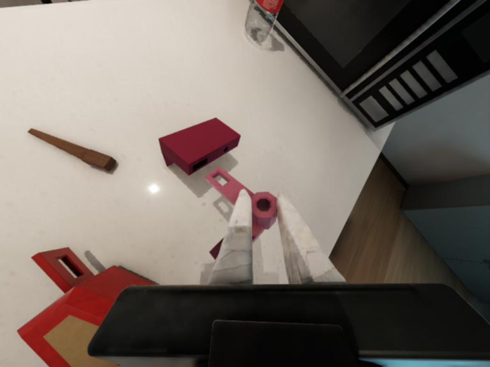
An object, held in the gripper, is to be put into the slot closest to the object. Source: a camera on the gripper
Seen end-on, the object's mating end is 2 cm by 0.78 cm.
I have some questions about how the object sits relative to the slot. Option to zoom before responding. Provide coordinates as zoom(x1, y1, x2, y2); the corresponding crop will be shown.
zoom(180, 130, 280, 230)
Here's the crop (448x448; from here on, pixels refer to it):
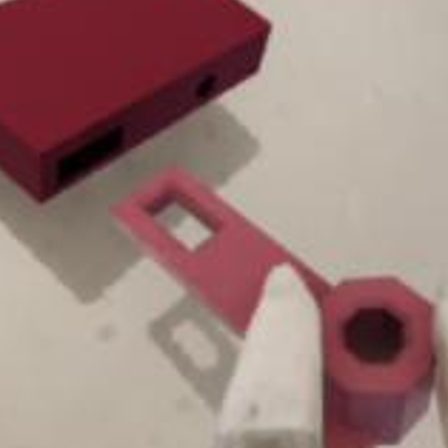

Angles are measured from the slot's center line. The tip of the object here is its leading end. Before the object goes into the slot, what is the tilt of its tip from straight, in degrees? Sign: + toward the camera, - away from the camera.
-15°

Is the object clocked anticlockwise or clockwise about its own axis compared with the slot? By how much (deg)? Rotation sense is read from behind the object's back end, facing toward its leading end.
anticlockwise, 14°

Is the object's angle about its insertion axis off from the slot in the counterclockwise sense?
Yes.

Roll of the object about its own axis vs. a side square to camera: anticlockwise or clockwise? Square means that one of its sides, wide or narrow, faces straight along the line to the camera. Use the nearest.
clockwise

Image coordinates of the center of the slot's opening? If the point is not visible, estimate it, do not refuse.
[91, 153]

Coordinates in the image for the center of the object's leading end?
[146, 194]

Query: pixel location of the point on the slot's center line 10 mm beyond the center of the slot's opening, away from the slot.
[119, 177]

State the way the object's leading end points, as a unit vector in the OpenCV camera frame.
[-0.71, -0.55, 0.45]

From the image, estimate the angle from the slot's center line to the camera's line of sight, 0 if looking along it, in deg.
61°

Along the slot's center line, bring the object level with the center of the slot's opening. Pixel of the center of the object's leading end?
[93, 150]

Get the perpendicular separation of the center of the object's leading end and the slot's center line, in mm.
1.0 mm
